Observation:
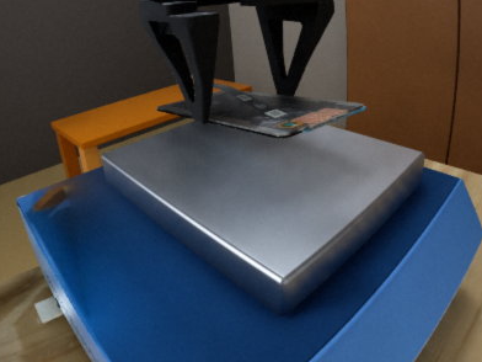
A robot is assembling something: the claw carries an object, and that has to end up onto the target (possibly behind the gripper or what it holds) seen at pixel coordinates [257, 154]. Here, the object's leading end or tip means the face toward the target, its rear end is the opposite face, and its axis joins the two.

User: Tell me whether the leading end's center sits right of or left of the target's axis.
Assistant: left
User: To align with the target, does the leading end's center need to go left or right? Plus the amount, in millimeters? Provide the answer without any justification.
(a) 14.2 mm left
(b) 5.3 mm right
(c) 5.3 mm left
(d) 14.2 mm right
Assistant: b
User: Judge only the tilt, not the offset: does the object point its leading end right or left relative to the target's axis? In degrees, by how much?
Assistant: 4° right
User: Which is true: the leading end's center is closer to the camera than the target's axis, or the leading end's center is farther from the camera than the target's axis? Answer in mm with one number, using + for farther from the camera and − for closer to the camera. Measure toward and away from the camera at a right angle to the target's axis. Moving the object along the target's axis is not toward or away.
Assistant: 25.5
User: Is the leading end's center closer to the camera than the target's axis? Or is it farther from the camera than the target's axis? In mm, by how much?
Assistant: 25.5 mm farther
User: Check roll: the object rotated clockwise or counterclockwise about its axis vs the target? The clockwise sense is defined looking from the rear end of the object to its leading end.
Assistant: clockwise
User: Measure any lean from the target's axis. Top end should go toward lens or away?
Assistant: toward
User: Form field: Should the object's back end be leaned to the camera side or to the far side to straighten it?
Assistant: The back end should be leaned 6° to the camera side.
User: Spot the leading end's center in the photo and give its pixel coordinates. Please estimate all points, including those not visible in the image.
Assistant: [247, 108]
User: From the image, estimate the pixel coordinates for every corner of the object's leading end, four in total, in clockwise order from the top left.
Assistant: [154, 110], [226, 92], [370, 108], [285, 140]
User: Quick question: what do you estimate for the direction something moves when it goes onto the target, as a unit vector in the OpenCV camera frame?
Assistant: [0.11, 0.93, 0.34]
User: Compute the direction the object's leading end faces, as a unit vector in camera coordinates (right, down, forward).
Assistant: [0.16, 0.96, 0.23]
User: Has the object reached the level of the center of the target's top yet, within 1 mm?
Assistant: no
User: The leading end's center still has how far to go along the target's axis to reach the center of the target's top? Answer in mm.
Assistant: 24.3 mm
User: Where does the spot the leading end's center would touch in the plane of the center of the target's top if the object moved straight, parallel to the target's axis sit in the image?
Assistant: [248, 140]
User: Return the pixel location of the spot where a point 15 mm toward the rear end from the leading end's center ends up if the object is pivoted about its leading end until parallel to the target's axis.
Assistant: [245, 88]
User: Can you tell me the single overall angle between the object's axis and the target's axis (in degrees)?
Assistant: 7
